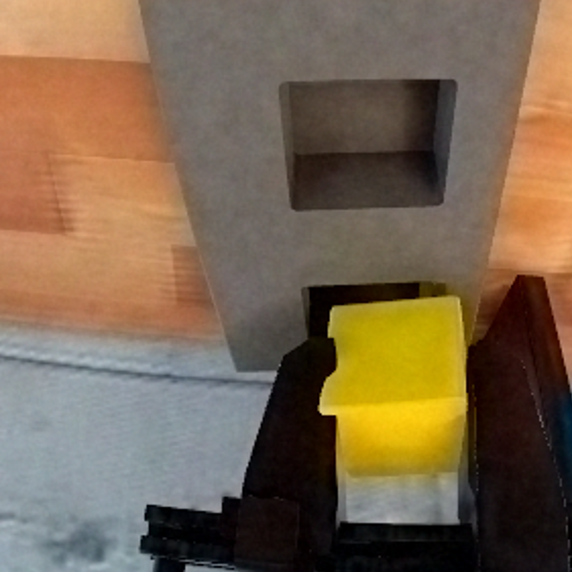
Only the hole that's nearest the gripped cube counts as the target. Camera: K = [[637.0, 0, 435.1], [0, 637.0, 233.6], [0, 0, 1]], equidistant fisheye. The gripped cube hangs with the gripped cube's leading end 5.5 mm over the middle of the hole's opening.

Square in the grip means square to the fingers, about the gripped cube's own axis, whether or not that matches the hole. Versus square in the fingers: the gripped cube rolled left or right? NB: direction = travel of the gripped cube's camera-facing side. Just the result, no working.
left
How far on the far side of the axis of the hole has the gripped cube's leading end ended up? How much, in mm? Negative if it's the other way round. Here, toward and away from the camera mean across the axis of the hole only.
1
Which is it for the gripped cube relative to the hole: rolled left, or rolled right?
left
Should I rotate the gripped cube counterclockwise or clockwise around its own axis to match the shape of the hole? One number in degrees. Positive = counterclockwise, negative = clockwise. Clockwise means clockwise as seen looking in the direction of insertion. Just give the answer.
-10.2
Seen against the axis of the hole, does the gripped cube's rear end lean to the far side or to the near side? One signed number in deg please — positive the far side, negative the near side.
-7.4
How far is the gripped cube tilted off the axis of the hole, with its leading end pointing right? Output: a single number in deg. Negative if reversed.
5.8
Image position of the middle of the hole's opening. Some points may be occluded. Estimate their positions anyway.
(367, 322)
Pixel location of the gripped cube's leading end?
(403, 340)
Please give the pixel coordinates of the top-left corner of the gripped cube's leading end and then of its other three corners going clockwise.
(330, 304), (459, 292), (468, 372), (355, 381)
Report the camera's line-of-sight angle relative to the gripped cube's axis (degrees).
49.6°
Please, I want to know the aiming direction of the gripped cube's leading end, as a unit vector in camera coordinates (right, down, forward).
[-0.02, -0.64, 0.77]
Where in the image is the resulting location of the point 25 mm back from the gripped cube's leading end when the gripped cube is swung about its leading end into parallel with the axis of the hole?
(414, 438)
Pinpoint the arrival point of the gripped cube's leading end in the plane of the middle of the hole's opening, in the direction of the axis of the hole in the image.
(401, 321)
